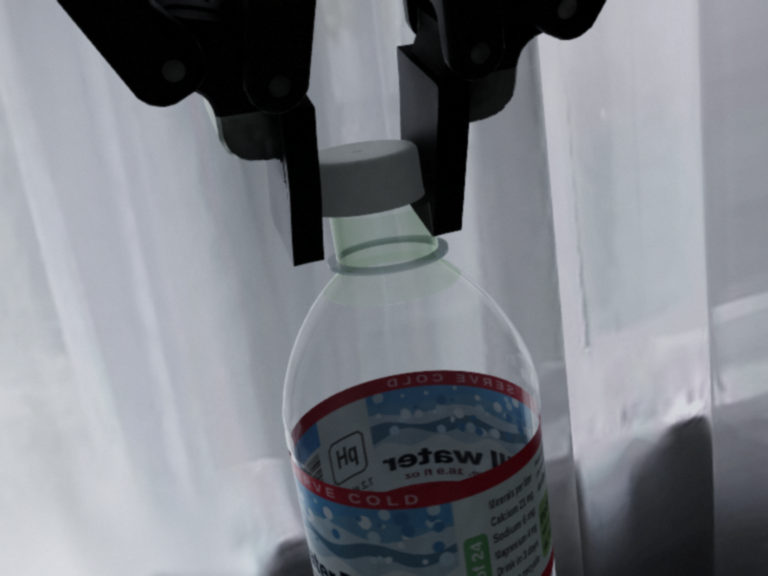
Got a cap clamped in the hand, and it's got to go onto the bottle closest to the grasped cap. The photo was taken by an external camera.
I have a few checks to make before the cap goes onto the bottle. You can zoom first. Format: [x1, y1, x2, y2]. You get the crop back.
[210, 100, 480, 370]
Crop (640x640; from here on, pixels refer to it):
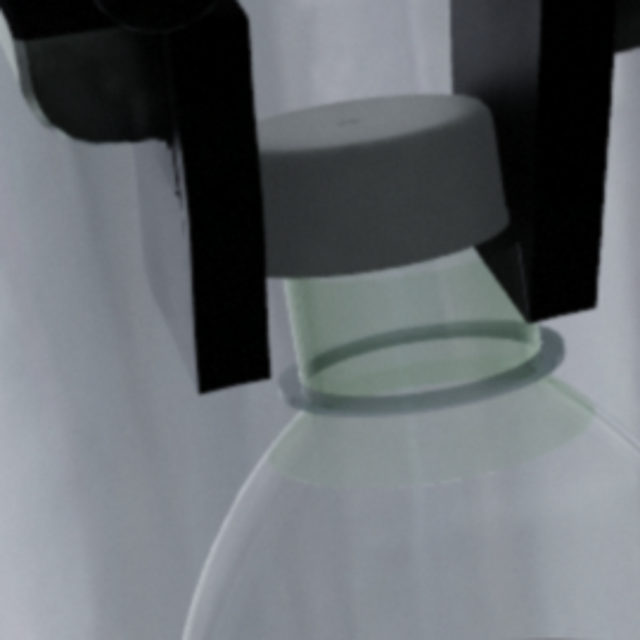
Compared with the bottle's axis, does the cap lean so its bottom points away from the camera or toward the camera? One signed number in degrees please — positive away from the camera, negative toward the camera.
1
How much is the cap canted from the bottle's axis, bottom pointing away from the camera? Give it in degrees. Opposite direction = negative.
1
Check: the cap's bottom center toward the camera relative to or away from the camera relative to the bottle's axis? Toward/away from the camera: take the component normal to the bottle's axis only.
toward
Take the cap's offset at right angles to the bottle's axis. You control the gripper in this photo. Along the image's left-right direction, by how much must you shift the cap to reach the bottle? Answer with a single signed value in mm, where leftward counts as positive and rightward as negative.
-3 mm
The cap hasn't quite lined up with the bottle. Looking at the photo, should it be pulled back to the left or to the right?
It should be pulled back to the right.
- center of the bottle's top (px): [419, 357]
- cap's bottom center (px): [366, 237]
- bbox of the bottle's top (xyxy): [277, 317, 564, 402]
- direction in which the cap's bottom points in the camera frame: [0.14, 0.94, 0.32]
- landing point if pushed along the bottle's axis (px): [385, 366]
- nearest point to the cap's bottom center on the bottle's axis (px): [401, 229]
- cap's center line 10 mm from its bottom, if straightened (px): [350, 134]
